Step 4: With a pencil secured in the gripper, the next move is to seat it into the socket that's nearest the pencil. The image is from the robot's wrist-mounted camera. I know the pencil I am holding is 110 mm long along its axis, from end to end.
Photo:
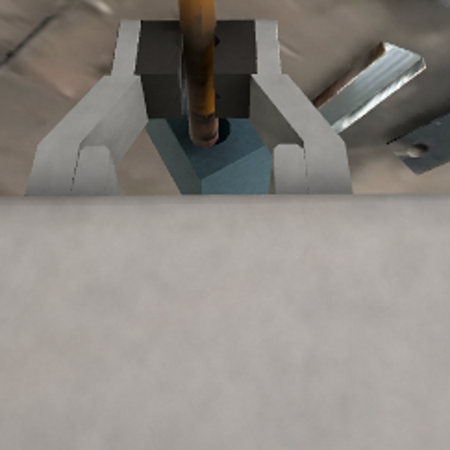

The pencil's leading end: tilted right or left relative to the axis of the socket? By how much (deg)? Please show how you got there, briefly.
Leading end at (204, 138)
50 mm back along its center line: (198, 28)
If it were straight, that would be at (197, 18)
The difference has a component of 0.9 px right
At about 4.29 px/mm, that's 0.9 / 4.29 = 0.2 mm
Its tail end leans asin(0.2 / 50) = 0° that way
Final answer: 0°
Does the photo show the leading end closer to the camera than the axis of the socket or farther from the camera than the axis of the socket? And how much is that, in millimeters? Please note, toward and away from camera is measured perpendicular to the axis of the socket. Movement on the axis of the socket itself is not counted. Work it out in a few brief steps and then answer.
Leading end at (204, 138), socket at (211, 128)
Gap along the axis ≈ 0.5 mm
Pushed straight in, it lands at (204, 139)
Its miss has a component of 9.6 px closer to the camera
Scale that way ≈ 2.94 px/mm
Offset = 9.6 / 2.94 = 3.3 mm
Final answer: Closer, 3.3 mm
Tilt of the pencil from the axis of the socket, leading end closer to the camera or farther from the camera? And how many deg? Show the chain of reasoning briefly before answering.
Leading end at (204, 138)
50 mm back along its center line: (198, 28)
If it were straight, that would be at (197, 18)
The difference has a component of 9.5 px closer to the camera
At about 3.09 px/mm, that's 9.5 / 3.09 = 3.1 mm
Its tail end leans asin(3.1 / 50) = 4° that way, so its leading end points farther from the camera
Final answer: Farther, 4°
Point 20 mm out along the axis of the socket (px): (209, 87)
